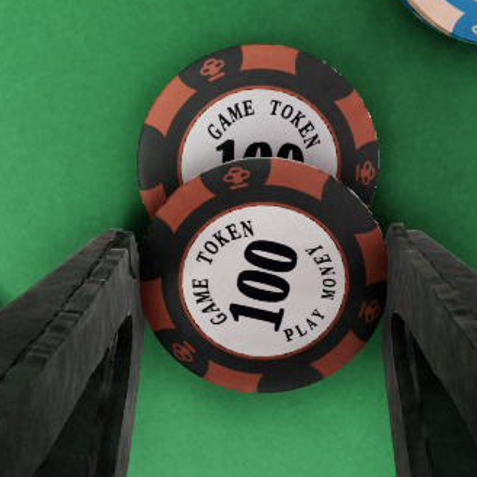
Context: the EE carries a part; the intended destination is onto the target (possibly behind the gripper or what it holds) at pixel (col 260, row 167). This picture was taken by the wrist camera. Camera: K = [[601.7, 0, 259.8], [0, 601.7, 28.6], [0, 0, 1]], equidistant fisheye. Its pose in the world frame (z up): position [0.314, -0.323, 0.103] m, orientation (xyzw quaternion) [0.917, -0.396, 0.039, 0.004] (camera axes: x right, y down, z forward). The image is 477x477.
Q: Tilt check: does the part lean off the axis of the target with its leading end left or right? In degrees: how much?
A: right, 3°
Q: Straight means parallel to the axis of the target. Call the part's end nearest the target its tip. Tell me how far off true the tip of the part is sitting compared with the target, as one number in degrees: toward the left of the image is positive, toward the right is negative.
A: -3°
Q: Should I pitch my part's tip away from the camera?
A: No.
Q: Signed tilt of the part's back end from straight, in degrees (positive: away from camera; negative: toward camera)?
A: -6°
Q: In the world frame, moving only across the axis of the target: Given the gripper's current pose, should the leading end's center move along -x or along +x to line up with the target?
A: +x
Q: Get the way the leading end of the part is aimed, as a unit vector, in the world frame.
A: [-0.01, -0.11, -0.99]
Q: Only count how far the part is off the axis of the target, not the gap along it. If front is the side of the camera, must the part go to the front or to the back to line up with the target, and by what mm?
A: To the front, 17.1 mm.
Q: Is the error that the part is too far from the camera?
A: Yes
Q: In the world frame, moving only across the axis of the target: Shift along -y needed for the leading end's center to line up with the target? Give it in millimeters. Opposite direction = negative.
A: -12.2
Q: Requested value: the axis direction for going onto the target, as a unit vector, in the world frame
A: [0.00, 0.00, -1.00]
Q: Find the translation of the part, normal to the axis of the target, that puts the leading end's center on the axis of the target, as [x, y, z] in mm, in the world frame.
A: [12.6, 12.2, 0.0]
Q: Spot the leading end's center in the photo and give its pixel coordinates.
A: (263, 278)
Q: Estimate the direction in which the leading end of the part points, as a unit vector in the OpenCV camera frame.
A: [0.00, 0.11, 0.99]
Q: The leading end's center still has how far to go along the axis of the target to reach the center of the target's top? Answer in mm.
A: Can't tell exactly from nearly end-on: probably 0 to 7 mm. A side view would settle it.
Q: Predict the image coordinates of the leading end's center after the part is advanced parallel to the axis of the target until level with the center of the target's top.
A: (261, 269)
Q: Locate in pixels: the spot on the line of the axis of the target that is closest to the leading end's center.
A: (261, 172)
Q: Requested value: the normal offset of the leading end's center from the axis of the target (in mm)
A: 17.5 mm
